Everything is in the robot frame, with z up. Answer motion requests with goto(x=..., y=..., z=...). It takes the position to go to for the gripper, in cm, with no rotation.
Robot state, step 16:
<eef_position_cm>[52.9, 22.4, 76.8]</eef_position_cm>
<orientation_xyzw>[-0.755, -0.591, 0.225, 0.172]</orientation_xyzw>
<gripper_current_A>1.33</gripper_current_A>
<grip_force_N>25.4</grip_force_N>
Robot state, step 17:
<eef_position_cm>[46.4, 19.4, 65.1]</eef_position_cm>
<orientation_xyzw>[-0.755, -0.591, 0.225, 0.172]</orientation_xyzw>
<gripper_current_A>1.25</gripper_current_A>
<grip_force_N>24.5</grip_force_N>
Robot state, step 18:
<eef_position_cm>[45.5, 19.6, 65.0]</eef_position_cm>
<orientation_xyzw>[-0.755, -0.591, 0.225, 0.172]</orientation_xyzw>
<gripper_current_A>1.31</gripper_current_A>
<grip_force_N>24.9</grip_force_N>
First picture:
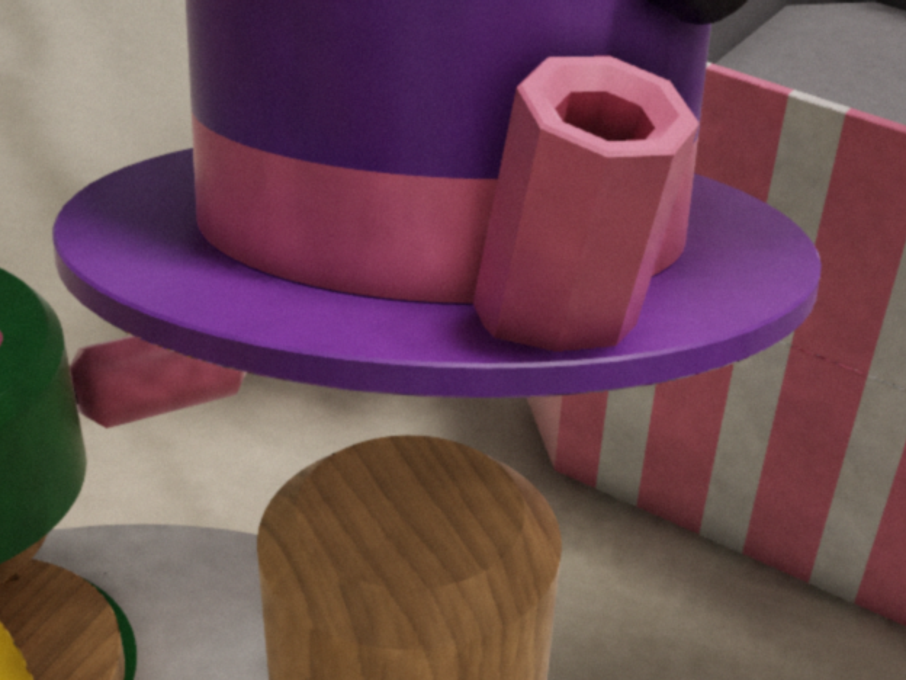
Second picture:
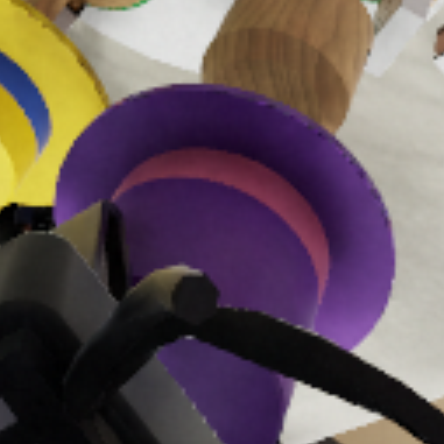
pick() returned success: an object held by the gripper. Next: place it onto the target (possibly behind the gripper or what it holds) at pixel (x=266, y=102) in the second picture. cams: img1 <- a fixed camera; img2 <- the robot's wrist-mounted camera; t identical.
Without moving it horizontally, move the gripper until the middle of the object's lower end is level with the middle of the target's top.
goto(x=45.5, y=19.6, z=61.1)
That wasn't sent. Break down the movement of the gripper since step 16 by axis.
[-7.4, -2.8, -11.8]
